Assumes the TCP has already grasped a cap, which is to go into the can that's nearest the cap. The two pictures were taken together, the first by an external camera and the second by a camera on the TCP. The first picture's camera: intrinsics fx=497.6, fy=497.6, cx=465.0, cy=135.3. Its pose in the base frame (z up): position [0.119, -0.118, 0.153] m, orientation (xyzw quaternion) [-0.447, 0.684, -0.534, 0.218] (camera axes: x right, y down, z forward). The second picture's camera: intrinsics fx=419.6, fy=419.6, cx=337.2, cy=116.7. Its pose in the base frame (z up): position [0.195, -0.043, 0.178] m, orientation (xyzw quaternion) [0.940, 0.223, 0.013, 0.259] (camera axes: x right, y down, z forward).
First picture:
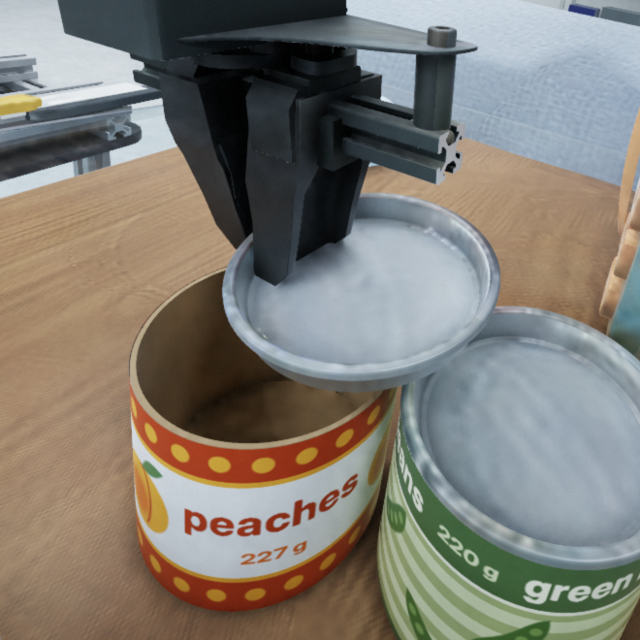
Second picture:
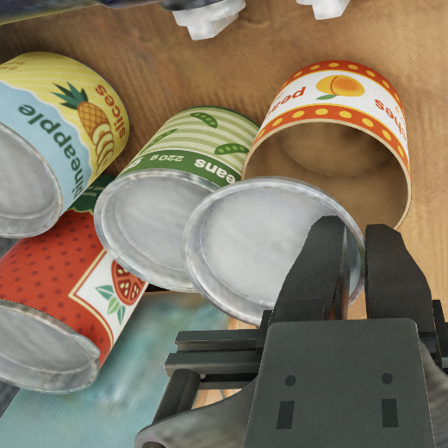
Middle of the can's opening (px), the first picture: [280, 331]
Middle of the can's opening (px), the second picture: [325, 192]
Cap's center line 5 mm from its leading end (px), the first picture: [368, 274]
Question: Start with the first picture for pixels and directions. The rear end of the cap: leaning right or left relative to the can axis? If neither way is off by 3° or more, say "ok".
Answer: Left
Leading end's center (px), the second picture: [278, 244]
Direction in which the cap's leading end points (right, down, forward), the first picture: [-0.10, 0.91, 0.41]
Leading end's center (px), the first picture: [368, 290]
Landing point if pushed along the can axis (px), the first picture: [362, 335]
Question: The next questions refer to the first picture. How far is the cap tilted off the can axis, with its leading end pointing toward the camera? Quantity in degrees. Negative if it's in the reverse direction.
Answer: -3
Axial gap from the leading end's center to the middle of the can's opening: 14.9 mm
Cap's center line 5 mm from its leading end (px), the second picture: [276, 254]
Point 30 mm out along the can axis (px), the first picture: [287, 232]
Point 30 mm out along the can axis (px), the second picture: [314, 252]
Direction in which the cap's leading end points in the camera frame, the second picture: [0.06, -0.40, 0.92]
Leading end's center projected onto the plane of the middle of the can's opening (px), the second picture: [286, 216]
